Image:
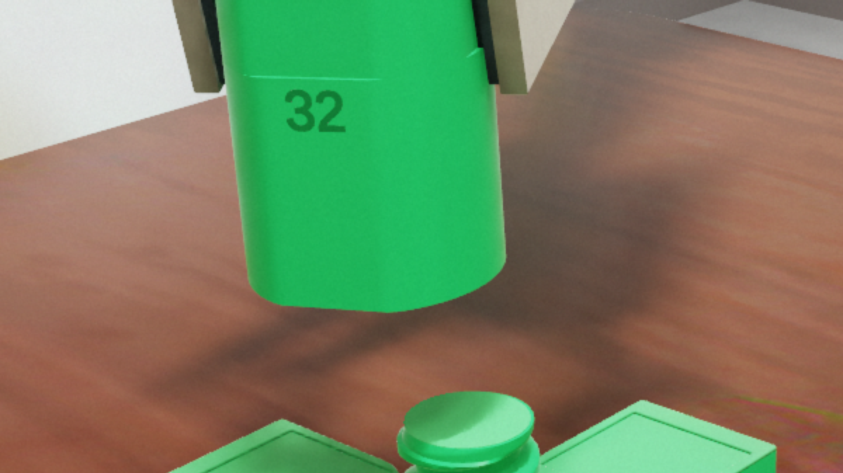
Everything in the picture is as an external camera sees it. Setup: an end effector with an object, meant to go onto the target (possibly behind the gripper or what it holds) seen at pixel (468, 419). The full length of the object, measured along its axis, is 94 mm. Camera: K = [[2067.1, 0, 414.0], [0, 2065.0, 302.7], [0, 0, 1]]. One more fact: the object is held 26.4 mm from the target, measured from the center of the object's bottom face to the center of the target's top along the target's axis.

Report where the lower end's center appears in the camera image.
(376, 263)
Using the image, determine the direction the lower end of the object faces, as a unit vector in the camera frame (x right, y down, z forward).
[0.08, 0.92, 0.38]
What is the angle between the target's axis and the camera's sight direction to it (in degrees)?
63.5°
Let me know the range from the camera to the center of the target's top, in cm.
34.2 cm
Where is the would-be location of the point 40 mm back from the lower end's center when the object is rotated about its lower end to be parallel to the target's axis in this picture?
(361, 25)
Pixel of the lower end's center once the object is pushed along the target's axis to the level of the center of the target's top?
(386, 409)
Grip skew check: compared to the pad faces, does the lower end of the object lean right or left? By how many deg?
Left, 0.2°
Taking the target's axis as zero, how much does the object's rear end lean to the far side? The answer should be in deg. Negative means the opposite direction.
0.6
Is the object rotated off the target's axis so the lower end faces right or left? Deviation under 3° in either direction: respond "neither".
neither
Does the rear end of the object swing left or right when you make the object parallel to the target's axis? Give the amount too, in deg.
Right, 1.5°
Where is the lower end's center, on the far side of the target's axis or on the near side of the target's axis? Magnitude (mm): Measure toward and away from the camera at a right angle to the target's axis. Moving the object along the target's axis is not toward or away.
Far side, 5.3 mm
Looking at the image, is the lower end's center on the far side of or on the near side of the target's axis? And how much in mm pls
Far side, 5.3 mm
